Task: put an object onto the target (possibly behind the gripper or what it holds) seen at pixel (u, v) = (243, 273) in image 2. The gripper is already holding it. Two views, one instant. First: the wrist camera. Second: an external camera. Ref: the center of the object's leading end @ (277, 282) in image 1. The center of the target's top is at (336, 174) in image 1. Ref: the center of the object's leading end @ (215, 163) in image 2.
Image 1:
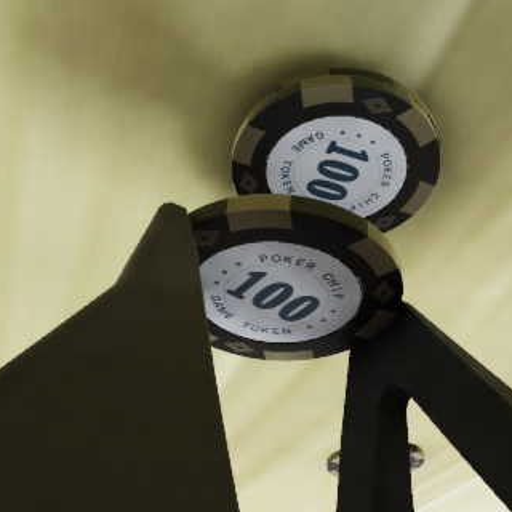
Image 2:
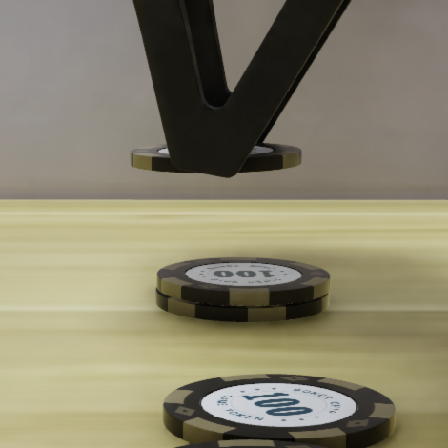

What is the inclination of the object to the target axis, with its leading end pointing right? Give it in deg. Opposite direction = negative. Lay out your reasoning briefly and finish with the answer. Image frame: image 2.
Leading end at (215, 163)
10 mm back along its center line: (215, 121)
If it were straight, that would be at (216, 121)
The difference has a component of 0.8 px left
At about 4.29 px/mm, that's 0.8 / 4.29 = 0.2 mm
Its back end leans asin(0.2 / 10) = 1° that way, so its leading end points right
So: 1
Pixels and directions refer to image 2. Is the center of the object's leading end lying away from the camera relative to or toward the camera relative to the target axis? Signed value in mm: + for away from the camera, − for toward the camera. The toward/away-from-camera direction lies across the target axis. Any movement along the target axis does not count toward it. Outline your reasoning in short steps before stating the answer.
Image 2: leading end at (215, 163), target at (243, 273)
Image 1: leading end at (277, 282), target at (336, 174)
Let g be the gap along the axis, d the offset away from image 2's camera, and s the offset to the right in image 2
s ≈ -6.7 mm
In image 2 it looks 25.6 mm out along the axis: 0.98 g + 0.2 d = 25.6
In image 1 it looks -11.0 mm across the axis (right is positive): -0.85 d + 0.53 s = -11.0
Solving: g = 24.3 mm, d = 8.8 mm
So: 8.8
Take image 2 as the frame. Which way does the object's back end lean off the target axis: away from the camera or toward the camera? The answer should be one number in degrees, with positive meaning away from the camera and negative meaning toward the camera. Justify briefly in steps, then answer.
If it were straight, the object would be seen about 82° from end-on
It's seen about 84° from end-on
Its back end leans 84 - 82 = 2° away from the camera, so its leading end points toward the camera
So: 2
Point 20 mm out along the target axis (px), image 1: (343, 253)
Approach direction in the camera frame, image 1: [0.00, -0.58, 0.82]
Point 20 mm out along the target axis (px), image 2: (244, 187)
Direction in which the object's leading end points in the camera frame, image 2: [0.01, 0.98, 0.17]
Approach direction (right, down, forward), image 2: [0.00, 0.98, 0.20]
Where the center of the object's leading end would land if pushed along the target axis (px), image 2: (214, 265)
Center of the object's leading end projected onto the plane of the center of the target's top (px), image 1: (280, 182)
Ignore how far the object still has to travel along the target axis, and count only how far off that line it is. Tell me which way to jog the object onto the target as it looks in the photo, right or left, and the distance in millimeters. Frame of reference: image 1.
Right, 10.9 millimeters
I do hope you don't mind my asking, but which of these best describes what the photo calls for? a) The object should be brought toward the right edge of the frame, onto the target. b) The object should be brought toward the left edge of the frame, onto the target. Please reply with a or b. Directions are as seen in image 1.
a
